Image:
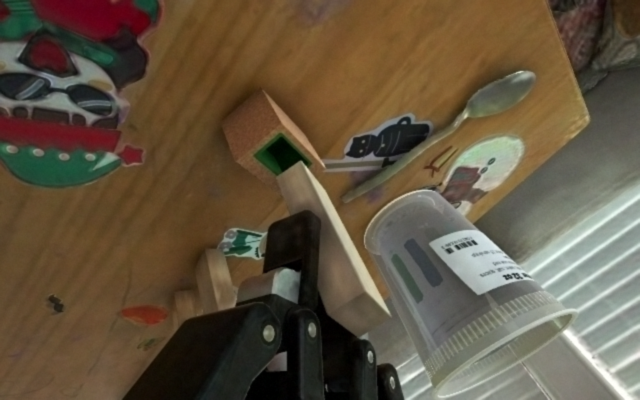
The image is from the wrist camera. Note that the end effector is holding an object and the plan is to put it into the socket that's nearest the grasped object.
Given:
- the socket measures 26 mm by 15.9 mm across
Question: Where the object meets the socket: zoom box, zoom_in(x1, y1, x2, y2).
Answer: zoom_in(180, 60, 470, 350)
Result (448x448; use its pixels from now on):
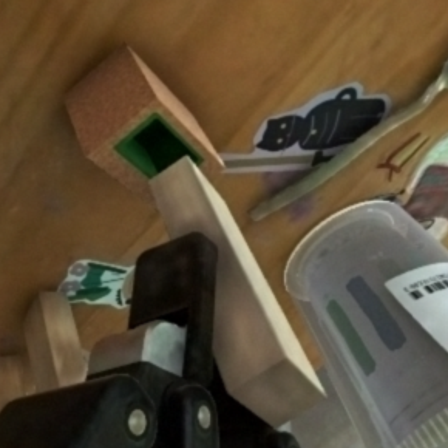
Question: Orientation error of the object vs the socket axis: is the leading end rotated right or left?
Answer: Right
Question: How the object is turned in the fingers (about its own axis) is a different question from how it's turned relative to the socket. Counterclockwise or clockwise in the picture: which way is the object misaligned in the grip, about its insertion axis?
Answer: clockwise
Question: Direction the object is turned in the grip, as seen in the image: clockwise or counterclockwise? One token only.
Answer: clockwise
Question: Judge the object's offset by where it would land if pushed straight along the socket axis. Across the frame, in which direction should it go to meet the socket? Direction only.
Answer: left
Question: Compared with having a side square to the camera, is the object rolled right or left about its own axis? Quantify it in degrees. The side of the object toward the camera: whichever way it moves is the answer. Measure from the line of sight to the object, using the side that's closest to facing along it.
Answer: Left, 12°
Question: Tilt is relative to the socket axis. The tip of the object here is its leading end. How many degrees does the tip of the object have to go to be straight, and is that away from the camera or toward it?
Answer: 6°, toward the camera
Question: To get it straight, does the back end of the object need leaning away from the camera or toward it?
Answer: Away from the camera
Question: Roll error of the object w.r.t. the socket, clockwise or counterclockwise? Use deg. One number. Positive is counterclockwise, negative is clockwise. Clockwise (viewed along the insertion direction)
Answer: -5
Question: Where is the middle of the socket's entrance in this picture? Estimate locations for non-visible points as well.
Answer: (161, 154)
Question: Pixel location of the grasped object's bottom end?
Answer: (187, 191)
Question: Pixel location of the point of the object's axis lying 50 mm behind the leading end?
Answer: (241, 309)
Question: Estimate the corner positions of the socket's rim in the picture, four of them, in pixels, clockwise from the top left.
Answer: (119, 148), (156, 117), (199, 159), (165, 187)
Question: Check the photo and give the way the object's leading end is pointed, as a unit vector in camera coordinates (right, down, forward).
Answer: [-0.30, -0.62, 0.73]
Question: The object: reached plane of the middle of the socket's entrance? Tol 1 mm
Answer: No
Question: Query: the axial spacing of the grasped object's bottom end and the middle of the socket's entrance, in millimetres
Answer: 21 mm
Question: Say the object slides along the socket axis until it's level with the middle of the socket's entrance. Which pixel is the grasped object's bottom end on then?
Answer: (166, 152)
